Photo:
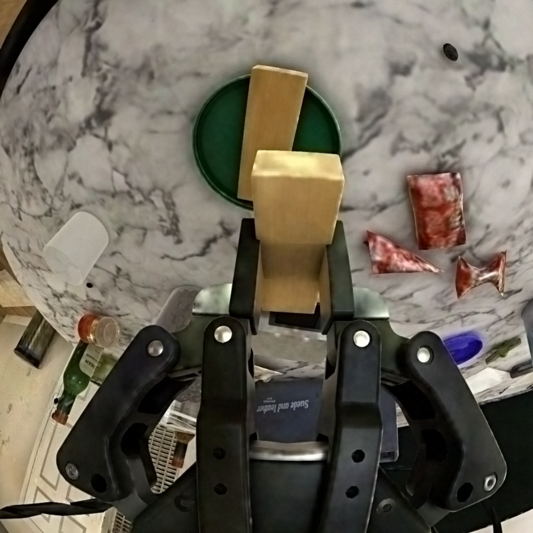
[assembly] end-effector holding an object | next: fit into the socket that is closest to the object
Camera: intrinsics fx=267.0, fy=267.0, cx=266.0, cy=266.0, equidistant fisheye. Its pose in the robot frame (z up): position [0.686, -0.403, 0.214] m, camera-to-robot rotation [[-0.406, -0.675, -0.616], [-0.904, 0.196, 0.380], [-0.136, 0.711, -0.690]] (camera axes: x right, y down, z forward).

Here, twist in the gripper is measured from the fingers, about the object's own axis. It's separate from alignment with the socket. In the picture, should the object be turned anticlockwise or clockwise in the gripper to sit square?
anticlockwise
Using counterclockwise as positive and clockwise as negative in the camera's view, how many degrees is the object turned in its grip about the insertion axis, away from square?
-2°
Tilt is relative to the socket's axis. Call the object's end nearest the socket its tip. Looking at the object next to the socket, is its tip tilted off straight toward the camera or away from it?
Its tip is tilted off away from the camera.
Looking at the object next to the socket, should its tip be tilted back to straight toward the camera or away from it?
Its tip should be tilted back toward the camera.
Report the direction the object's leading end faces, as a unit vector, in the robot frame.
[-0.91, 0.40, -0.12]
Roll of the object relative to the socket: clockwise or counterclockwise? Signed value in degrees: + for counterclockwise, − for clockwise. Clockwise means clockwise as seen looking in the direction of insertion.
2
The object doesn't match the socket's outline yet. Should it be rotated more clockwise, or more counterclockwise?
It should be rotated more clockwise.
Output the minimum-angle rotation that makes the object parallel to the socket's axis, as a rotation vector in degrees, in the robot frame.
[4, 6, -7]
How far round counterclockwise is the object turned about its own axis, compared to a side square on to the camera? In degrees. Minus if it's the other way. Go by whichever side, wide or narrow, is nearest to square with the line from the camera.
1
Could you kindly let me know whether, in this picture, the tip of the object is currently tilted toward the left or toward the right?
The tip is tilted toward the right.
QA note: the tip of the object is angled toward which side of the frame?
Right
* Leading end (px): (288, 299)
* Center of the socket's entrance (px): (300, 314)
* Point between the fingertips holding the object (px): (292, 236)
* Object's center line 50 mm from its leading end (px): (294, 226)
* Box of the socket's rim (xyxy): [274, 298, 324, 330]
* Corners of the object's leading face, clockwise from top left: (265, 285), (314, 289), (313, 314), (262, 311)
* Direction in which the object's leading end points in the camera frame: [0.03, 0.61, 0.80]
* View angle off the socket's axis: 36°
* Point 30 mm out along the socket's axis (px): (314, 276)
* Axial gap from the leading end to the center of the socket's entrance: 10 mm
